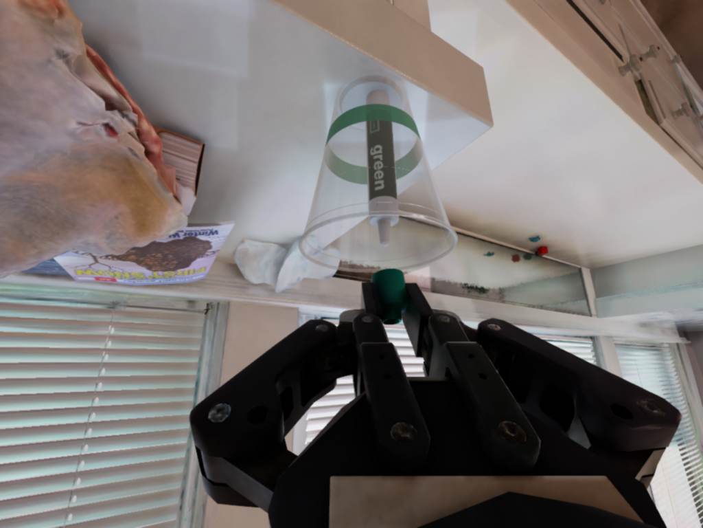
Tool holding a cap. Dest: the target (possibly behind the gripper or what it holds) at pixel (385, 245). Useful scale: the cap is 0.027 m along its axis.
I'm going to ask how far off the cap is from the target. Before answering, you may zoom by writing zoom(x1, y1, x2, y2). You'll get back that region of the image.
zoom(330, 220, 440, 330)
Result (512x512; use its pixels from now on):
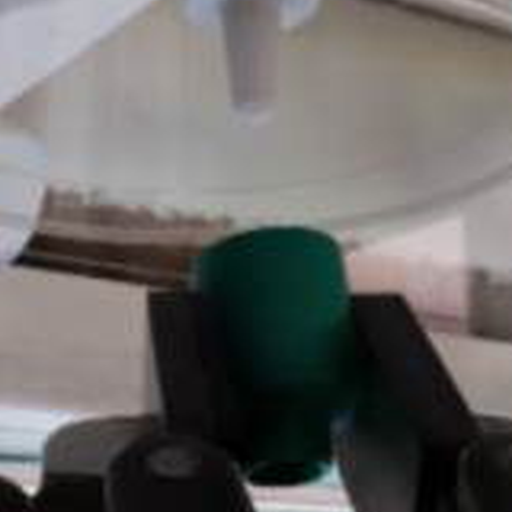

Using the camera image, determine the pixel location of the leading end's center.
(265, 258)

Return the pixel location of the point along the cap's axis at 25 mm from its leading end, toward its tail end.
(283, 454)

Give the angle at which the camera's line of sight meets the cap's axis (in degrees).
61°

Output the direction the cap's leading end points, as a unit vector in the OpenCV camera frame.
[-0.02, -0.86, 0.52]

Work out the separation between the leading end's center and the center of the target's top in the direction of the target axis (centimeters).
1.8 cm

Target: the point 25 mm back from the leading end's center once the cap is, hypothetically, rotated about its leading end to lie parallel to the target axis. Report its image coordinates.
(275, 467)

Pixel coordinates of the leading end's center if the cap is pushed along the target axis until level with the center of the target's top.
(258, 118)

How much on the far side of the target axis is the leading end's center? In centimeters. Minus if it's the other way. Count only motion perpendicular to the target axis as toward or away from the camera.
0.0

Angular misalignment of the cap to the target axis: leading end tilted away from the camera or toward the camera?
Away

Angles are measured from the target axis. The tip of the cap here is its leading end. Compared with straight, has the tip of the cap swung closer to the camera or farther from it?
farther
